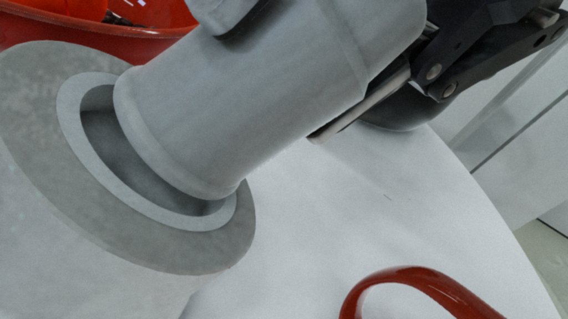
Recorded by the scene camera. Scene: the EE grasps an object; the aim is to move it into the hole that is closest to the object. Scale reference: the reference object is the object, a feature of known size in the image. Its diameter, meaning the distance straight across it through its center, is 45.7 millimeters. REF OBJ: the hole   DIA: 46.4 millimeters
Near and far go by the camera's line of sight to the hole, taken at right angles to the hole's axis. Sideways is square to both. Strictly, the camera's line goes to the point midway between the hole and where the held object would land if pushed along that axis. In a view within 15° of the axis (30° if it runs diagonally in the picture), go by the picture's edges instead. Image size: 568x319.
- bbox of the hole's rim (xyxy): [79, 84, 227, 216]
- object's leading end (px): [183, 136]
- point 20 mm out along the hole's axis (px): [217, 103]
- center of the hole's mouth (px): [169, 148]
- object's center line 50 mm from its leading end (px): [322, 34]
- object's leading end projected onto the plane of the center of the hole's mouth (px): [177, 142]
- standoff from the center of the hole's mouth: 2.8 mm
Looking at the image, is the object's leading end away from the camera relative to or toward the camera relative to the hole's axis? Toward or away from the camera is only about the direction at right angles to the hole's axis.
away
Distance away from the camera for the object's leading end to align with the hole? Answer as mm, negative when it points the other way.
-6.3
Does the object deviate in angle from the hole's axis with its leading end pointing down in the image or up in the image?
up
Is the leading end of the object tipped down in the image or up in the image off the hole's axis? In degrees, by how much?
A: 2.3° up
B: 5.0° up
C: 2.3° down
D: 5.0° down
B
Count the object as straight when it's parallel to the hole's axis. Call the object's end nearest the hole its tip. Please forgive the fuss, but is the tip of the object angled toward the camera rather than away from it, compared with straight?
No
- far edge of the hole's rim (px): [193, 126]
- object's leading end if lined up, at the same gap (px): [175, 142]
